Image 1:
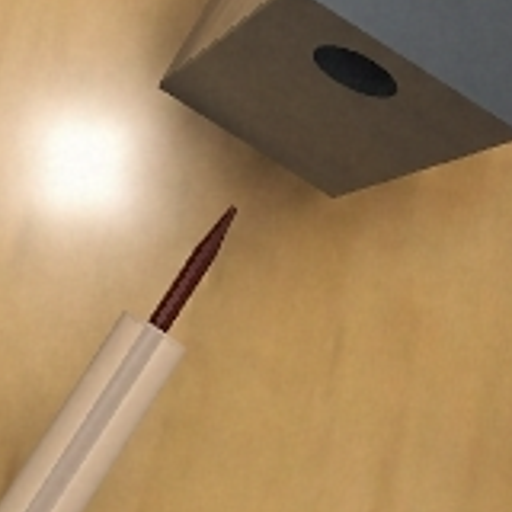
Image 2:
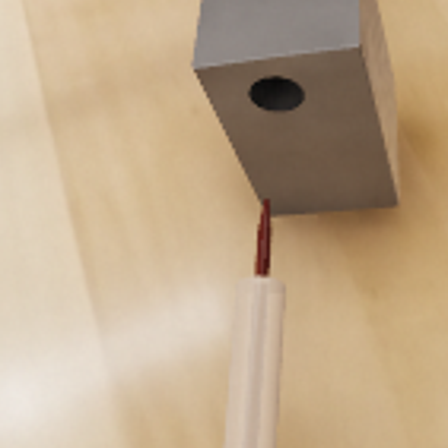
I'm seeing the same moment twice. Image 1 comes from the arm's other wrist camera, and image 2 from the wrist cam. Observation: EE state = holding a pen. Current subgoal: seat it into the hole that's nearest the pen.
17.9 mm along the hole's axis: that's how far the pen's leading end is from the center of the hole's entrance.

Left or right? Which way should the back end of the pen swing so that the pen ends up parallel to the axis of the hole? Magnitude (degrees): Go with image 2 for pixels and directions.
0°
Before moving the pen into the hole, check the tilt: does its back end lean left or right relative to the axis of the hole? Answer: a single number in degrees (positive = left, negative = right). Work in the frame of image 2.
0
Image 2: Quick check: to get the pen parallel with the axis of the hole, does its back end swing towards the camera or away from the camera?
towards
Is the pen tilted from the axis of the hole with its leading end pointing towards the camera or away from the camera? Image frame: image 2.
towards
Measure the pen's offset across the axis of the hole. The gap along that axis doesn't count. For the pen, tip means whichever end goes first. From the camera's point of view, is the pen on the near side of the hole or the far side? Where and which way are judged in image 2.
The far side.
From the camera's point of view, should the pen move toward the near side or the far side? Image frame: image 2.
Toward the near side.
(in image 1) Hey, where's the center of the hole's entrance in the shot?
[354, 72]
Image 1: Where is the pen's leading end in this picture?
[234, 207]
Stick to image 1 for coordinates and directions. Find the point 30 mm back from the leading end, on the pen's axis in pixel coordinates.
[84, 438]
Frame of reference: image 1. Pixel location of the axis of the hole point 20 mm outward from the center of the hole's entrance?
[262, 230]
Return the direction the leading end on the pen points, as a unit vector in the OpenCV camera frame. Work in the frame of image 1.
[0.55, -0.83, 0.04]
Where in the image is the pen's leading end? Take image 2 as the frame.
[266, 199]
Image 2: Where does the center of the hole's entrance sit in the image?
[276, 94]
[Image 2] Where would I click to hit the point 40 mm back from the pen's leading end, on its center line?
[251, 430]
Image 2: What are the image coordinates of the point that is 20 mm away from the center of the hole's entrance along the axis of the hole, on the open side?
[270, 188]
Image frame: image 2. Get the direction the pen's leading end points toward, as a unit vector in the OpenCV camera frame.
[0.07, -0.95, 0.30]
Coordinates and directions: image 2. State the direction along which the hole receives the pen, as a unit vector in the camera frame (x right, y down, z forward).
[0.07, -0.92, 0.38]
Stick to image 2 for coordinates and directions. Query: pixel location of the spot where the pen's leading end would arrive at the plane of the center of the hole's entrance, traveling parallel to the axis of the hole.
[272, 117]
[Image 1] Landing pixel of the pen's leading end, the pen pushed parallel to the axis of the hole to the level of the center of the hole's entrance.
[313, 72]
